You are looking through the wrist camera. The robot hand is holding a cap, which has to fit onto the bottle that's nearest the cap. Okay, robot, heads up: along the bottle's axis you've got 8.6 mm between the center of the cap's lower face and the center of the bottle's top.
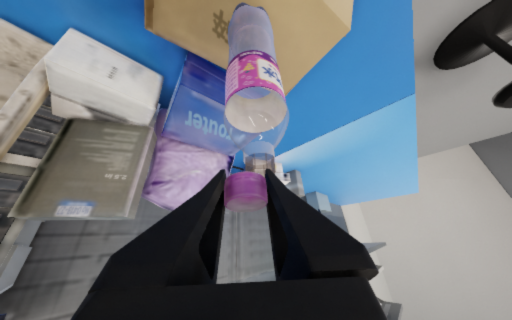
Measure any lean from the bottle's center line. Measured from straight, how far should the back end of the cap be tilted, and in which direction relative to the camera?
10.9°, away from the camera

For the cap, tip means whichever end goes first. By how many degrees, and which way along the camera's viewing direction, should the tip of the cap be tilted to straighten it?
10.9° toward the camera

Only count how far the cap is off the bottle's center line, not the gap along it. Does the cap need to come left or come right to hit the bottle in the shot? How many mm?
Right, 12 mm

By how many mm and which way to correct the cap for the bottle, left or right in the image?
12 mm right

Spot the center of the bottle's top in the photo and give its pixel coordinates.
(260, 174)

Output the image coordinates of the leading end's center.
(245, 182)

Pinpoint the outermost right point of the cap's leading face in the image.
(266, 181)

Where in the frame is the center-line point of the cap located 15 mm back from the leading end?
(246, 202)

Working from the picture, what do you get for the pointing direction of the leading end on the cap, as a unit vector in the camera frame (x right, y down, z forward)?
[-0.07, -0.79, 0.61]

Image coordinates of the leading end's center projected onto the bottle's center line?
(261, 184)

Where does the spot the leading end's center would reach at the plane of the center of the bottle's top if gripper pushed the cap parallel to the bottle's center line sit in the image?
(245, 171)

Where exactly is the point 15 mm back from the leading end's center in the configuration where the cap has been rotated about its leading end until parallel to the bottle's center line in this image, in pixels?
(246, 203)

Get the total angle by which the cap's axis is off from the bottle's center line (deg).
10.9°
